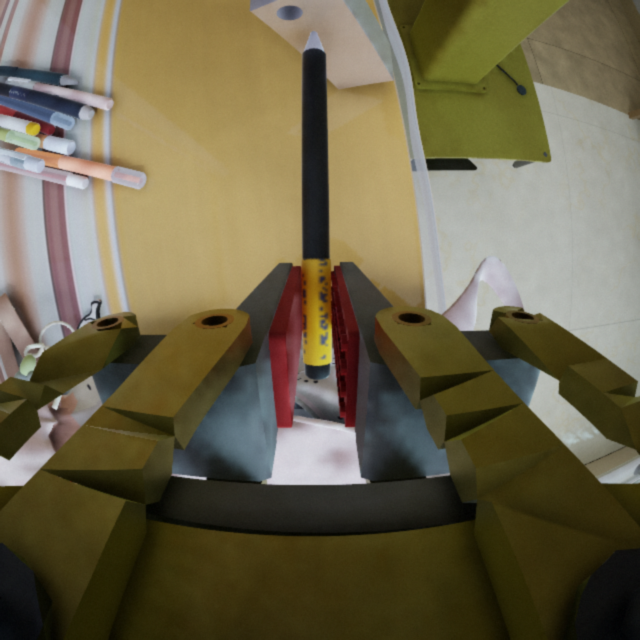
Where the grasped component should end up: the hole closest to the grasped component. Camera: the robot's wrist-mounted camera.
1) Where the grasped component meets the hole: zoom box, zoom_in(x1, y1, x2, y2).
zoom_in(240, 0, 360, 120)
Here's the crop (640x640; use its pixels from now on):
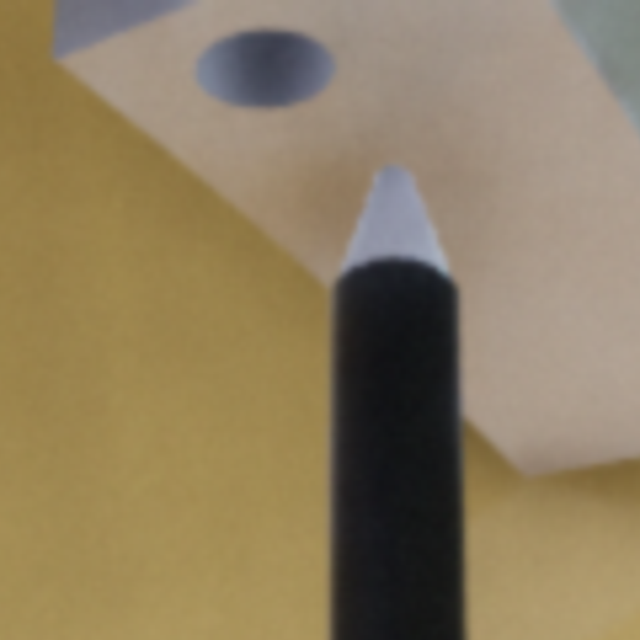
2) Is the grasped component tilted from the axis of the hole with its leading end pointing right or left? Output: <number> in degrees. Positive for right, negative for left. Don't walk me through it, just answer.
1.1
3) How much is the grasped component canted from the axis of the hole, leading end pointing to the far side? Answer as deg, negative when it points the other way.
4.0
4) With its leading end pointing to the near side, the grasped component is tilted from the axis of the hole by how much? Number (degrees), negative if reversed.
-4.0
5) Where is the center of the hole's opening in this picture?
x=264, y=69
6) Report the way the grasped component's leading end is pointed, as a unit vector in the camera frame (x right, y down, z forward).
[-0.01, -0.99, -0.15]
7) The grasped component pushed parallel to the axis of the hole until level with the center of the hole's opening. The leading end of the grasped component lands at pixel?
x=392, y=132
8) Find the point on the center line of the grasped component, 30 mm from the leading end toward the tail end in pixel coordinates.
x=396, y=469
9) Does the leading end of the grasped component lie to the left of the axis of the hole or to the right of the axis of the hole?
right
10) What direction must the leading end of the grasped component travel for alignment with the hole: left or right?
left
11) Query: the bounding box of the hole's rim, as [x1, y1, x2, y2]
[195, 29, 334, 108]
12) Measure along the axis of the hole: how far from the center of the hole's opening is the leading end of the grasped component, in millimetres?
4 mm
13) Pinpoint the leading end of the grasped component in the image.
x=393, y=166
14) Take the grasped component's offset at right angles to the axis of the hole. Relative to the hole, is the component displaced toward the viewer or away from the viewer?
Away from the viewer
